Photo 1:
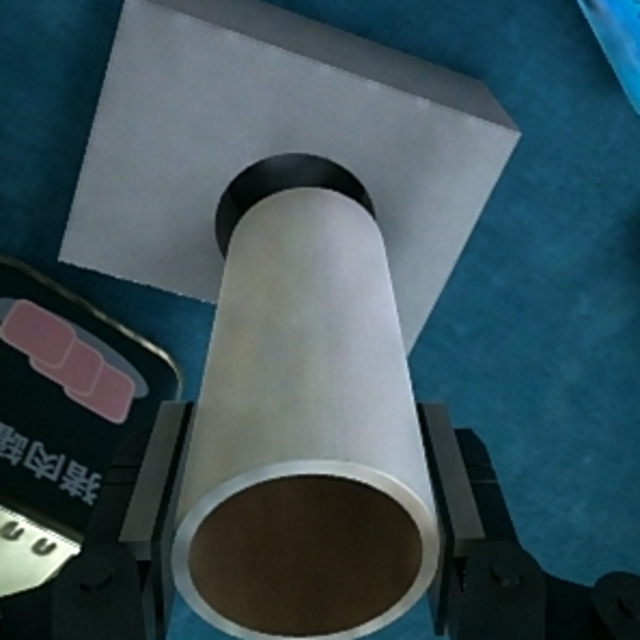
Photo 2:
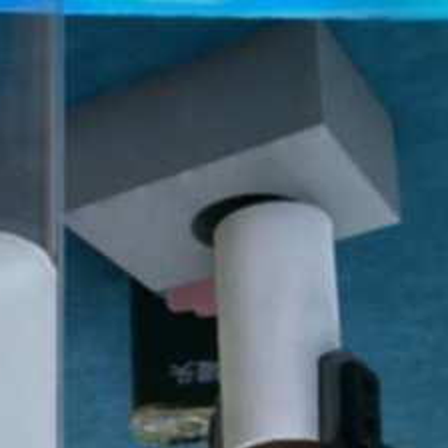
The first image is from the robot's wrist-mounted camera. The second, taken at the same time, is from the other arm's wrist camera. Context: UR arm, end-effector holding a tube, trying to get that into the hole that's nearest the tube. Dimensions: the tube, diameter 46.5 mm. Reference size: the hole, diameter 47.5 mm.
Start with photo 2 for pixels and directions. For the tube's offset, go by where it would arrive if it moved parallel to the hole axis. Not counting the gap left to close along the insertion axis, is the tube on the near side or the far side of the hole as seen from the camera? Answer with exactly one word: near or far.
far

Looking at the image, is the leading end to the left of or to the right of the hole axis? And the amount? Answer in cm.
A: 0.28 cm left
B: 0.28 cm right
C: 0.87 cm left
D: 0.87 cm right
D

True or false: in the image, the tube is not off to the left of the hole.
True

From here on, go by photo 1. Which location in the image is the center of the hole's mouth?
(295, 227)

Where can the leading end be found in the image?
(306, 258)

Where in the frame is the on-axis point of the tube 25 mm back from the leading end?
(306, 309)

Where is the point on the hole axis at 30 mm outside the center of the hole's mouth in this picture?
(293, 286)

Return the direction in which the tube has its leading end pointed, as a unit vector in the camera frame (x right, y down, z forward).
[-0.05, -0.40, 0.92]

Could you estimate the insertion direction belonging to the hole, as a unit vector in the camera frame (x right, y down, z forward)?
[-0.05, -0.40, 0.91]

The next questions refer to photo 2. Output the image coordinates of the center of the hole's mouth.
(249, 223)

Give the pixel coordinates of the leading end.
(272, 231)

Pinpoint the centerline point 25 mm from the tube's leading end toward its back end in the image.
(275, 287)

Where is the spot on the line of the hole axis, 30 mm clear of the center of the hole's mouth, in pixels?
(253, 291)

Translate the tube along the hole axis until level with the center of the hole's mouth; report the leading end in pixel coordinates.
(272, 227)

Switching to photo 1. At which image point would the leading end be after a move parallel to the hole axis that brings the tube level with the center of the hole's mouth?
(306, 255)
